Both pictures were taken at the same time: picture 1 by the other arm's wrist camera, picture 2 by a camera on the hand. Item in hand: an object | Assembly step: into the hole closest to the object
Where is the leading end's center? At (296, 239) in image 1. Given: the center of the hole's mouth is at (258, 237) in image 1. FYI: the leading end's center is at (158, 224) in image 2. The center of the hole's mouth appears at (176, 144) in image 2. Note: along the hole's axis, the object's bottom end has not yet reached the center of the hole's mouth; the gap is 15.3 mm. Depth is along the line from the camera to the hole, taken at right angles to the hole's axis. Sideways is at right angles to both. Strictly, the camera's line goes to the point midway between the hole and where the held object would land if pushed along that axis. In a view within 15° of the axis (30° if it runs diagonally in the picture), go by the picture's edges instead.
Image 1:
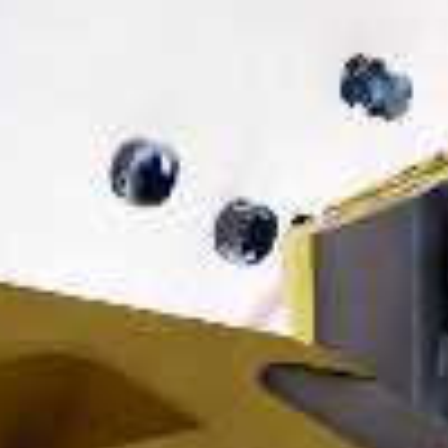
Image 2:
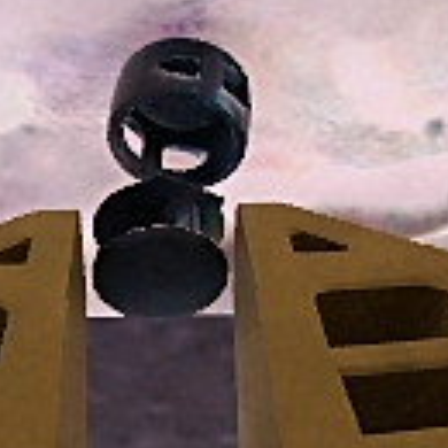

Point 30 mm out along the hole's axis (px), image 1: (336, 265)
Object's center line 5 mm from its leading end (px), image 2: (159, 261)
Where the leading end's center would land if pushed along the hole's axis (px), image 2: (173, 123)
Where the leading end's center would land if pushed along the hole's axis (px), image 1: (257, 225)
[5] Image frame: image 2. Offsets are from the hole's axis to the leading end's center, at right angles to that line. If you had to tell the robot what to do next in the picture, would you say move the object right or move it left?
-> I'd say move it right.
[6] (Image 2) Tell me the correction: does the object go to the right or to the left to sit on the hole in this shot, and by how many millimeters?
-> To the right, 0.7 millimeters
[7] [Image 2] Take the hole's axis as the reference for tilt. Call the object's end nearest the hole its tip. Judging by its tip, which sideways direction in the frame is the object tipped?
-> Left
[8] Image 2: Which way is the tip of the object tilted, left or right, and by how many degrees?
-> Left, 8 degrees
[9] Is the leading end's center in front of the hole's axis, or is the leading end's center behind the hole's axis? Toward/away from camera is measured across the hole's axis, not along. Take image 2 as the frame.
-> In front
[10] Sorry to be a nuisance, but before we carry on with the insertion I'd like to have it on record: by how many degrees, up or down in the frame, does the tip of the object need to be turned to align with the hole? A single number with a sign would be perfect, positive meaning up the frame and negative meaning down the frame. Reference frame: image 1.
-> +4°
